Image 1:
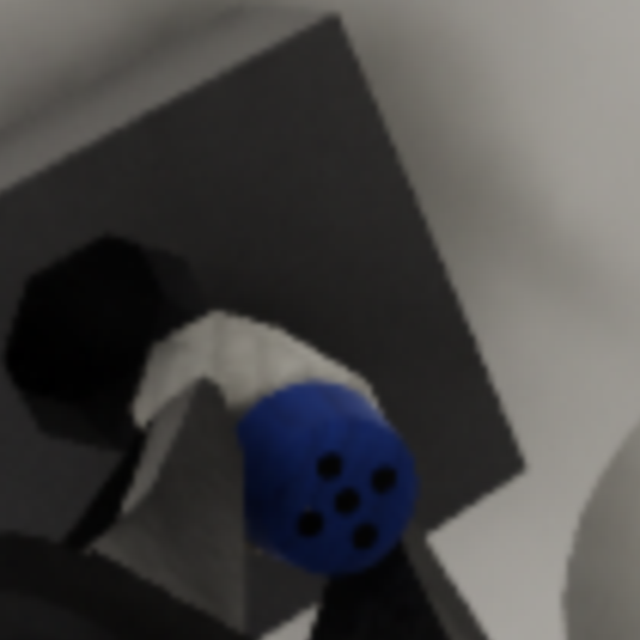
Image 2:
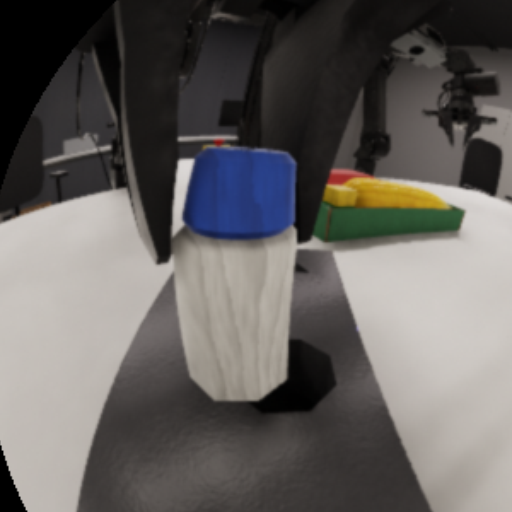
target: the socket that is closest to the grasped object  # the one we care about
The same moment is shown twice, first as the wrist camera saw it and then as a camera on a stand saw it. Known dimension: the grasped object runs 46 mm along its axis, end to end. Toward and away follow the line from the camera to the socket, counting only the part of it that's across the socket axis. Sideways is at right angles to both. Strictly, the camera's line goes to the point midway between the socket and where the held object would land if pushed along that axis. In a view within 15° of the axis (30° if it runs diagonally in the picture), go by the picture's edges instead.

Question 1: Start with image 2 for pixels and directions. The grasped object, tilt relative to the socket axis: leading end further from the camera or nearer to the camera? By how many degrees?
nearer, 1°
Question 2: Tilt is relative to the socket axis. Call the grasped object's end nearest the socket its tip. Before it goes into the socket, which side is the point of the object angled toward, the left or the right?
It's angled toward the left.
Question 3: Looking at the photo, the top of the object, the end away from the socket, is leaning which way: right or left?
right
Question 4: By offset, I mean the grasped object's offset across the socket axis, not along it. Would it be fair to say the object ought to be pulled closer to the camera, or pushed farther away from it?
pushed
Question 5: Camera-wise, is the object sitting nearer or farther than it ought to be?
nearer
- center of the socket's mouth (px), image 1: (112, 345)
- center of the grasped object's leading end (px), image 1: (217, 397)
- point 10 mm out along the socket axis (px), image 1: (134, 364)
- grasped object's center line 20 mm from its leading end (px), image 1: (266, 437)
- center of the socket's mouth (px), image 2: (283, 371)
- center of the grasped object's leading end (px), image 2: (239, 369)
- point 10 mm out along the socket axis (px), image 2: (282, 342)
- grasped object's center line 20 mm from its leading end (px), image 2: (235, 290)
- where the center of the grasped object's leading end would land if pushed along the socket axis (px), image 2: (244, 394)
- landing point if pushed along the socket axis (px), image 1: (195, 381)
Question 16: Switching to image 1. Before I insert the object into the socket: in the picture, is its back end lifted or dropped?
Lifted
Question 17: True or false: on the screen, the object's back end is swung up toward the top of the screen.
True
